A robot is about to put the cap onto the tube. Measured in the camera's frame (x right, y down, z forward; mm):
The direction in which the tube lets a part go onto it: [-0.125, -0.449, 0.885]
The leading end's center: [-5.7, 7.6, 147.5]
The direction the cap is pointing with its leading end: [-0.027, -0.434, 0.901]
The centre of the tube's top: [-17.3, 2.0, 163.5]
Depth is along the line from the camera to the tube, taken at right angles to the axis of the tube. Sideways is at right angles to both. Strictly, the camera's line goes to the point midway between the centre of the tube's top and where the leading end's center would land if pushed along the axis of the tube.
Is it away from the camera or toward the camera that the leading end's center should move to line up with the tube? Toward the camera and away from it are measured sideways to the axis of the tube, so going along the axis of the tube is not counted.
Away
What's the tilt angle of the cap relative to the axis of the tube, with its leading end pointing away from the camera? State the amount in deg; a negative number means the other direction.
2
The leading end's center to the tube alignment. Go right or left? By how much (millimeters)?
10 mm left
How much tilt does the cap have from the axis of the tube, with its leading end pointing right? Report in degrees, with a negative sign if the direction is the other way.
6
